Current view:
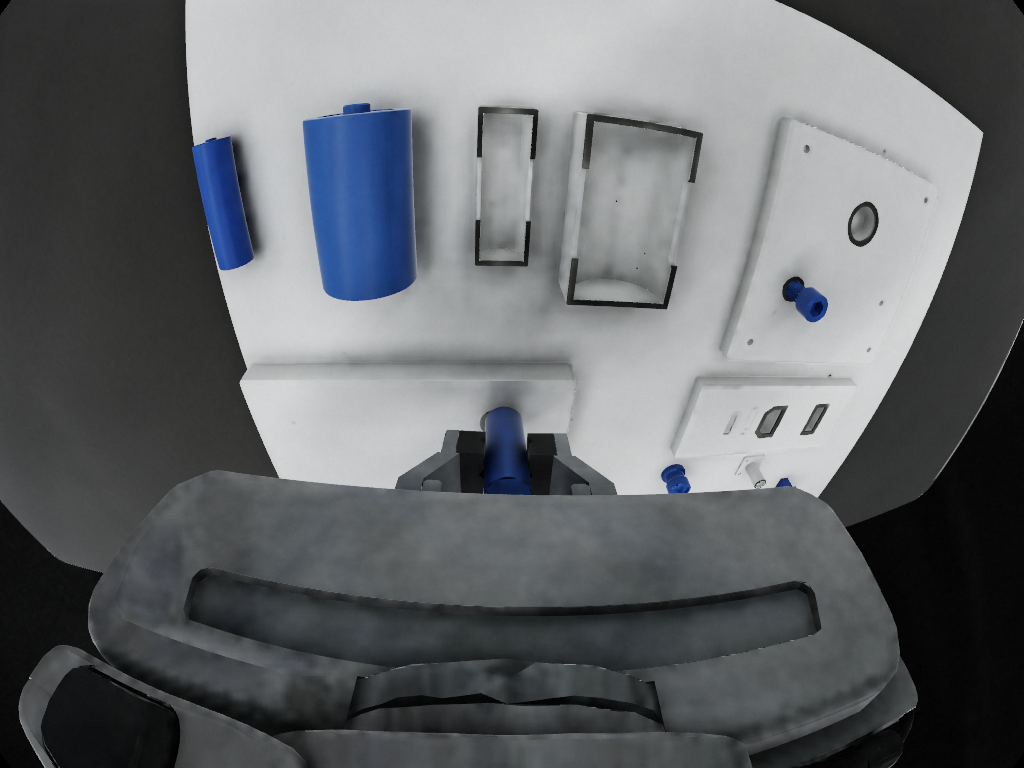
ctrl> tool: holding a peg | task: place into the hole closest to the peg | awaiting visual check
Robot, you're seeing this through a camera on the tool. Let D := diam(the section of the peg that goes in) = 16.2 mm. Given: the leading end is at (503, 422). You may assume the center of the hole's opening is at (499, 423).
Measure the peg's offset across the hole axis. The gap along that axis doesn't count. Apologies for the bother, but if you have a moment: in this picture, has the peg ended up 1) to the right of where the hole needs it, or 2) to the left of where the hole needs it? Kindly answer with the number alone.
1
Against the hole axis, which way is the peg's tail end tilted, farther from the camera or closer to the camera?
Closer
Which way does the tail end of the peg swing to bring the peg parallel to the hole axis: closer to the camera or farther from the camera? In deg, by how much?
Farther, 13 degrees
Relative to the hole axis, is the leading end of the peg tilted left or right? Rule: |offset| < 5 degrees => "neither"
neither
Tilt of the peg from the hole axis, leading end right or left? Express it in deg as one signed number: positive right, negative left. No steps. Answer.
1
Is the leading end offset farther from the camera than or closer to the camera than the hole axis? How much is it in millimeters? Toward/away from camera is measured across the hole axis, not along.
Closer, 4.0 mm
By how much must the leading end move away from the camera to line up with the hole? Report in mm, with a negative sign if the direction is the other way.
4.0
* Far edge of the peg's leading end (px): (504, 438)
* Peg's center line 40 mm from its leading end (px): (506, 479)
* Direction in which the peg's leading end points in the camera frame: [-0.04, -0.42, 0.91]
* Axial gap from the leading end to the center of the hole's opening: 4.0 mm
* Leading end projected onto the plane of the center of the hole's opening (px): (503, 416)
